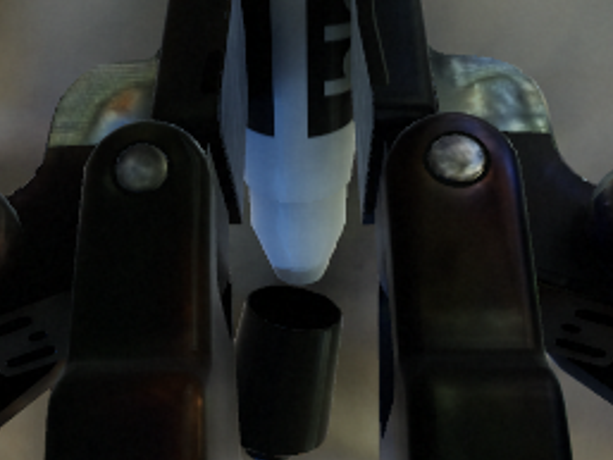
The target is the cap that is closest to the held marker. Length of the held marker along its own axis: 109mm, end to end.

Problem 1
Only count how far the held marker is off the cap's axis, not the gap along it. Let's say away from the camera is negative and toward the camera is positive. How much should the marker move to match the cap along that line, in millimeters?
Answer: +2.7 mm
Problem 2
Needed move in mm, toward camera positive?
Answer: 2.7 mm
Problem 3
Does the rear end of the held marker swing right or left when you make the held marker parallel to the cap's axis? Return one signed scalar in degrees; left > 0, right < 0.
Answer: -9
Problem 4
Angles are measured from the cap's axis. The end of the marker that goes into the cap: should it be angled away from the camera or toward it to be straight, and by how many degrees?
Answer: Toward the camera, 15°
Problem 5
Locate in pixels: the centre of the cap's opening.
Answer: (294, 307)
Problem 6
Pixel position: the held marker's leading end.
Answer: (299, 268)
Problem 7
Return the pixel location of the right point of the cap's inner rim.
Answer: (340, 315)
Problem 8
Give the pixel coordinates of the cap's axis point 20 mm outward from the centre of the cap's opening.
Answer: (317, 190)
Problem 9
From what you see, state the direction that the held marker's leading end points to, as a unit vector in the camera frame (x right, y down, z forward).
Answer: [-0.01, 0.87, 0.50]
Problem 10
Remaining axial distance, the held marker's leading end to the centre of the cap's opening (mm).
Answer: 5.5 mm
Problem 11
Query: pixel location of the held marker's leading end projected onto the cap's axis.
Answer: (300, 276)
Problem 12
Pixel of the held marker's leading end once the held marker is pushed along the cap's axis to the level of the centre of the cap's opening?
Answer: (293, 299)
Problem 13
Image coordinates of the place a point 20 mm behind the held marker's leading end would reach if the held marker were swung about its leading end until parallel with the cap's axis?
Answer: (322, 150)
